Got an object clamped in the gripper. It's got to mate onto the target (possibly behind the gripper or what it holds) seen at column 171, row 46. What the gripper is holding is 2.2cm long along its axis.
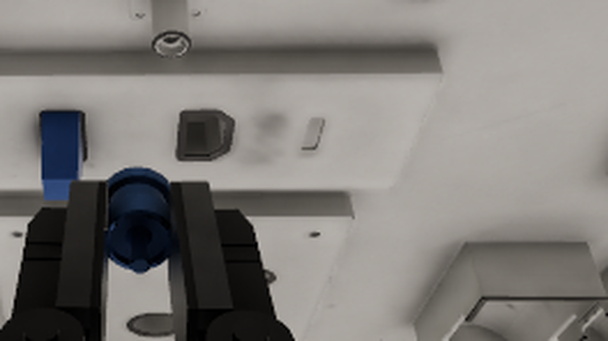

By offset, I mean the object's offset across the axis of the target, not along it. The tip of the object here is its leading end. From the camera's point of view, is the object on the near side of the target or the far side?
The far side.
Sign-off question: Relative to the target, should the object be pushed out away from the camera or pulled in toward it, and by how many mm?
In toward the camera, 5 mm
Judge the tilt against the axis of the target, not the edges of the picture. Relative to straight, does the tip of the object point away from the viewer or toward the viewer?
away
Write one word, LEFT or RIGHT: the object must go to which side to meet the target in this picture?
RIGHT
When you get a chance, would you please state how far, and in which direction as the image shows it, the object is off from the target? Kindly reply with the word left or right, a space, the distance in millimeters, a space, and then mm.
left 8 mm
